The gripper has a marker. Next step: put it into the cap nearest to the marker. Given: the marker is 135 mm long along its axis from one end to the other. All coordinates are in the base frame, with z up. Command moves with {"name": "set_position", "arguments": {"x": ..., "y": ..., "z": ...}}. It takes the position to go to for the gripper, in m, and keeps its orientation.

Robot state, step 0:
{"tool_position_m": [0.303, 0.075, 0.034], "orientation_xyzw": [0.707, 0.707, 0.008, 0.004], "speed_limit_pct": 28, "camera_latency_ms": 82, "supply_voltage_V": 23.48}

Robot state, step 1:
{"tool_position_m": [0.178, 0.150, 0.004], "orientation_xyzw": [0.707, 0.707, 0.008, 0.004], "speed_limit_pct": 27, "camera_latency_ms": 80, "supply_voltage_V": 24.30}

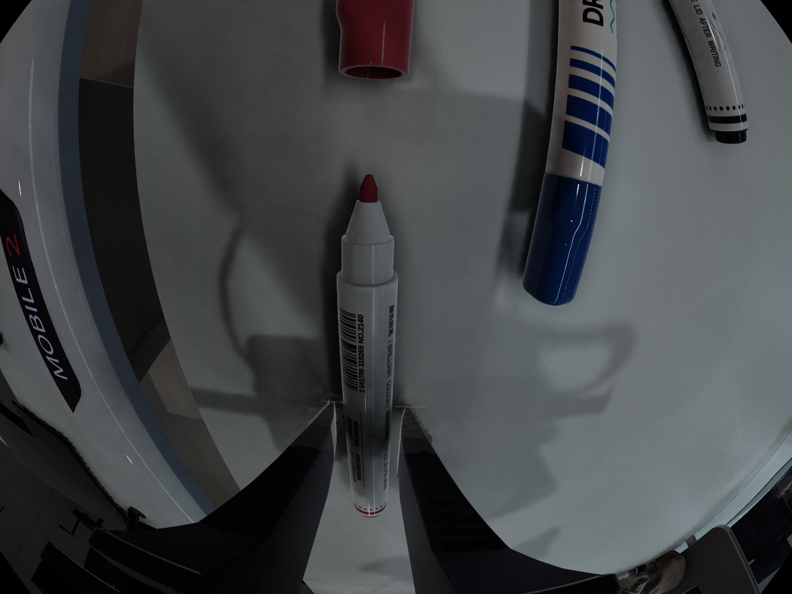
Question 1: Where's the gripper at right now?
[0.178, 0.150, 0.004]

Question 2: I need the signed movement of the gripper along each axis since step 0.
[-0.125, 0.075, -0.030]

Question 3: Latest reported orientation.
[0.707, 0.707, 0.008, 0.004]
